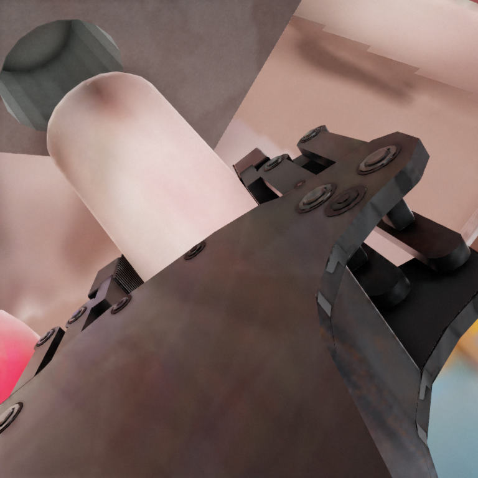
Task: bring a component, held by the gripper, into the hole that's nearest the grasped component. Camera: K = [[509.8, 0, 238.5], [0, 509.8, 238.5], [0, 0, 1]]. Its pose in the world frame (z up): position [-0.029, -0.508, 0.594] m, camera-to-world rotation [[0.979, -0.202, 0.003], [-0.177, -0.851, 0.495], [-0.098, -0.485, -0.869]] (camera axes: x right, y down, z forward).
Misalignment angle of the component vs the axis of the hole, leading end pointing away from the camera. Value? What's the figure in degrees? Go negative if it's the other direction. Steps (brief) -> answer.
If it were straight, the component would be seen about 44° from end-on
It's seen about 52° from end-on
Its tail end leans 52 - 44 = 8° away from the camera, so its leading end points towards the camera
Answer: -8

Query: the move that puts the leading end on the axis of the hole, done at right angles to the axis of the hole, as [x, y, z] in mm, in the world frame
[-1.6, -0.8, 6.0]

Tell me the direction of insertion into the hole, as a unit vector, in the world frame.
[-0.44, 0.90, 0.00]

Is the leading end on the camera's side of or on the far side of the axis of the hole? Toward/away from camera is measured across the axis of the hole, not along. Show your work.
Leading end at (99, 118), hole at (65, 80)
Gap along the axis ≈ 15.9 mm
Pushed straight in, it lands at (77, 91)
Its miss has a component of 16.0 px away from the camera
Scale that way ≈ 2.56 px/mm
Offset = 16.0 / 2.56 = 6.2 mm
Answer: far side

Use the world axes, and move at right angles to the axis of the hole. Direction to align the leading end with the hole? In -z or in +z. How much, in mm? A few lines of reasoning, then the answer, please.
Move right ≈ -0.7 mm, along [0.89, 0.43, 0.17]
Move away from the camera ≈ -6.2 mm, along [0.16, 0.08, -0.98]
z: -0.7 × 0.17 + -6.2 × -0.98 = 6.0 mm
Answer: 6.0 mm +z

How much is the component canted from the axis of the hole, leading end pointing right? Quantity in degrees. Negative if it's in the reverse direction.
-1
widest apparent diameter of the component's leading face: 117 px
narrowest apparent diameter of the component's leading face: 76 px
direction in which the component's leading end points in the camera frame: [-0.62, -0.72, 0.31]
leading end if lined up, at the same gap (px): (88, 107)
